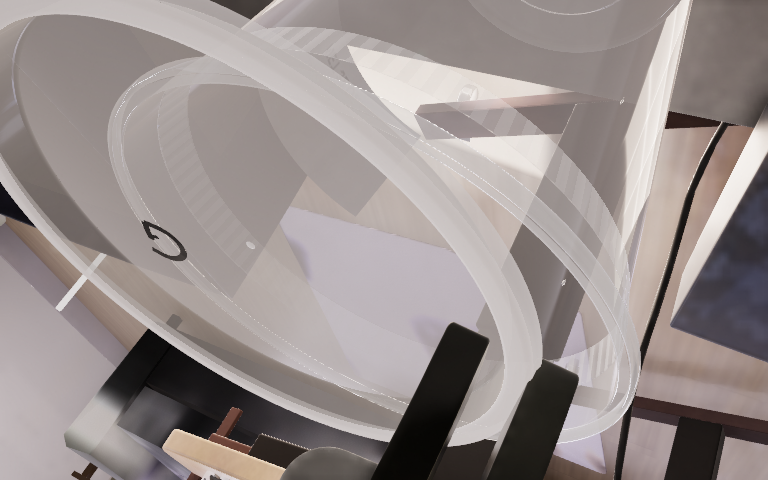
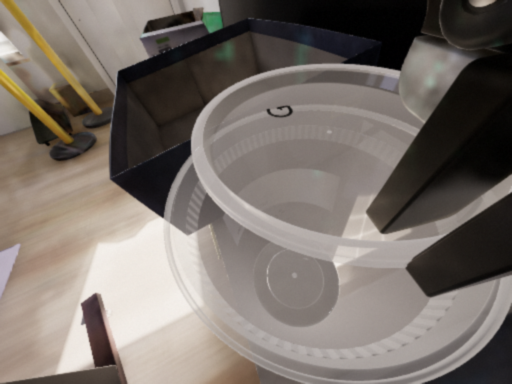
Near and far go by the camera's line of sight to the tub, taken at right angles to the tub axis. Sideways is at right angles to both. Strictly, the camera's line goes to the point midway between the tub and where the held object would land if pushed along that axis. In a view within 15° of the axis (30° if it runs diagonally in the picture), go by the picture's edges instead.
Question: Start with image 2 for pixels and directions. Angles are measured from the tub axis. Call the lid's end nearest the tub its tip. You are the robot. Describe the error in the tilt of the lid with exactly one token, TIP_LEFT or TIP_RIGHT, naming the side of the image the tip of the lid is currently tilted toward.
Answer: TIP_LEFT
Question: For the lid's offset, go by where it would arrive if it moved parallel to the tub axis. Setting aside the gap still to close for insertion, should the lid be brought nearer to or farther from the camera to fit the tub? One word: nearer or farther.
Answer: nearer
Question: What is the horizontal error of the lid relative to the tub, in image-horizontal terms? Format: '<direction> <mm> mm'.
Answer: right 5.4 mm
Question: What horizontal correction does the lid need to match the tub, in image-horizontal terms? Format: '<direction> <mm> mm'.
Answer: left 5.4 mm
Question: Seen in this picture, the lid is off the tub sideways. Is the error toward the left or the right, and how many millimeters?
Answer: Toward the right, 5.4 mm
